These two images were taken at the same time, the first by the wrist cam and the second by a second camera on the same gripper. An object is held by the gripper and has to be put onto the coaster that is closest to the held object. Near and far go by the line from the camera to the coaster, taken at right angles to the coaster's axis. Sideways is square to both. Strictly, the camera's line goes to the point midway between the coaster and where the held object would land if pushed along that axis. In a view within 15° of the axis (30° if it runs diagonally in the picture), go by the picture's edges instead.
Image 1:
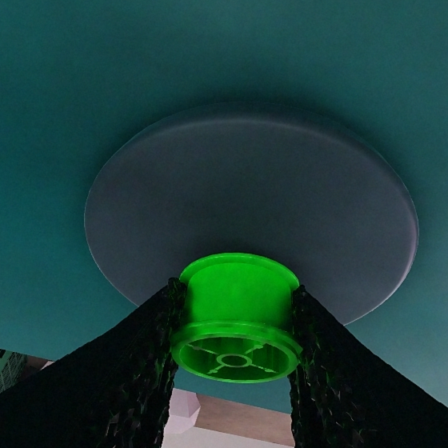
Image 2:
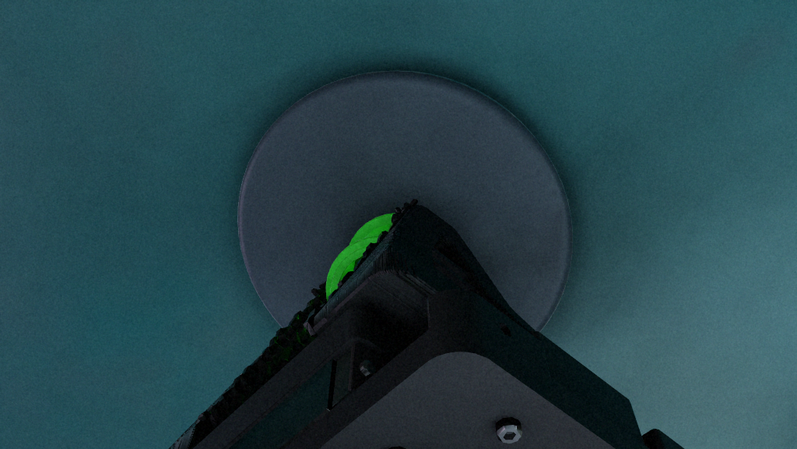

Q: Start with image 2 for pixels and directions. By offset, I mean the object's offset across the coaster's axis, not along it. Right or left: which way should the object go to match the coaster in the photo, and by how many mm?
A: Left, 5 mm
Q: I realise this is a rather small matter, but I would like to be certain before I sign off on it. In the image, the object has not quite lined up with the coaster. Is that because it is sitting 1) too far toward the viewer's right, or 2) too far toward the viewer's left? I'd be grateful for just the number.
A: 1
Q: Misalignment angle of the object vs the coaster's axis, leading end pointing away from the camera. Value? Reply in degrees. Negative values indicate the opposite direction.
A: 1
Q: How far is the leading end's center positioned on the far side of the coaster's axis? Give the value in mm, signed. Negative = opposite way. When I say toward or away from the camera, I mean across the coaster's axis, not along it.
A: 0
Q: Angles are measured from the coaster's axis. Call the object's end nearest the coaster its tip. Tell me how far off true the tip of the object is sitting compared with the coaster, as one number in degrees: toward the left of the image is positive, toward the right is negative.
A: -3°
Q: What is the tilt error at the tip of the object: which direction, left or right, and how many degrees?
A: Right, 3°
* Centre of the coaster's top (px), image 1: (244,270)
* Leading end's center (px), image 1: (239,285)
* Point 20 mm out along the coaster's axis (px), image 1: (240,328)
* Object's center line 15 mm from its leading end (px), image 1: (236,334)
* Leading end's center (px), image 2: (405,267)
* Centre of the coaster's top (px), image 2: (396,247)
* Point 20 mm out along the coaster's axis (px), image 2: (383,276)
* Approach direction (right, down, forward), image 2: [0.18, -0.37, 0.91]
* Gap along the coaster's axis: 9 mm
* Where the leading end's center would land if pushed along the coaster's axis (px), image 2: (410,254)
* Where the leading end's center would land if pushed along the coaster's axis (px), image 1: (241,260)
